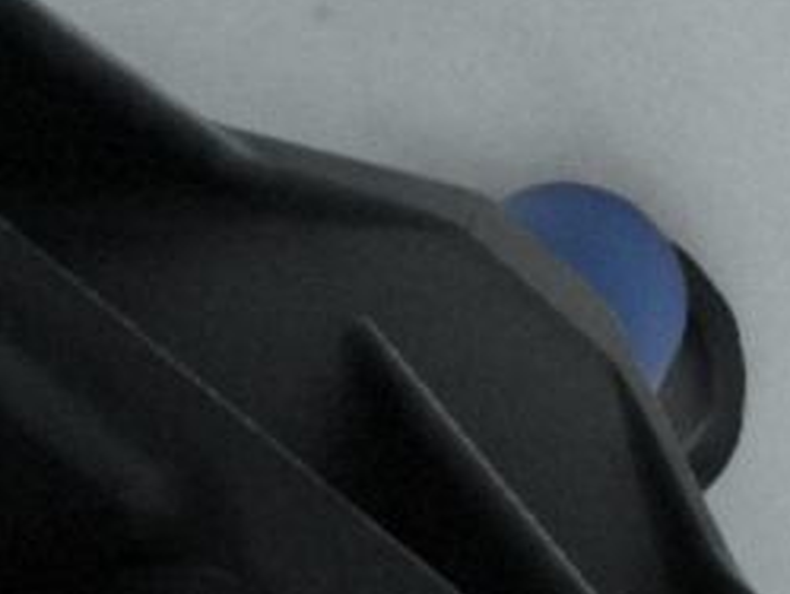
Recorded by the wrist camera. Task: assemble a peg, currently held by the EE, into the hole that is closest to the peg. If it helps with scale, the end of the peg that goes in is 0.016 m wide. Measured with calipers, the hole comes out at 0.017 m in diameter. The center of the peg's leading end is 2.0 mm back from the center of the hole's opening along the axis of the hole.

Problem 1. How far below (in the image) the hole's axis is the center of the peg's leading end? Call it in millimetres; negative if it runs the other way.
-5.8

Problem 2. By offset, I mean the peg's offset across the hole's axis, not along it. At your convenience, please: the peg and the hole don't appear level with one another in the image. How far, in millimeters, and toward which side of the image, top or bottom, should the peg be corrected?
Toward the bottom, 5.8 mm

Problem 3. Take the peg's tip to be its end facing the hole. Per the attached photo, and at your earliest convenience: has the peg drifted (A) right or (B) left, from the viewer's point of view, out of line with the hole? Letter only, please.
B

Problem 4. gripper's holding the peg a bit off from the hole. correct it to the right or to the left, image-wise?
to the right

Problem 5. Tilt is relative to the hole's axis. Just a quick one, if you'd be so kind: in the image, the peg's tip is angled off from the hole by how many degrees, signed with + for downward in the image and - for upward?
-7°

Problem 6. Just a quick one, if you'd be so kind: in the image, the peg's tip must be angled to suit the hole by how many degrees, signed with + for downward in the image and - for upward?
+7°

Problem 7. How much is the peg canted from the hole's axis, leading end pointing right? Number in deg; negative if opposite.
4

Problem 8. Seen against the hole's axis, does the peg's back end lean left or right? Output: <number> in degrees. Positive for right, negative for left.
-4

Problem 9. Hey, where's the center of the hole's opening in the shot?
(588, 373)

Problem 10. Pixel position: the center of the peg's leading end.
(571, 293)

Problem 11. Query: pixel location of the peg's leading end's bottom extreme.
(574, 406)

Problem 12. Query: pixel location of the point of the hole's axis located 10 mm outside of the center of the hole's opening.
(569, 403)

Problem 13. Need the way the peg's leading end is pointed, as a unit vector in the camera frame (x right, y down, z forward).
[0.33, -0.11, 0.94]

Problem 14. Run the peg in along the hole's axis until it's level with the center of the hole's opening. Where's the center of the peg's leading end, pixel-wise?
(575, 288)
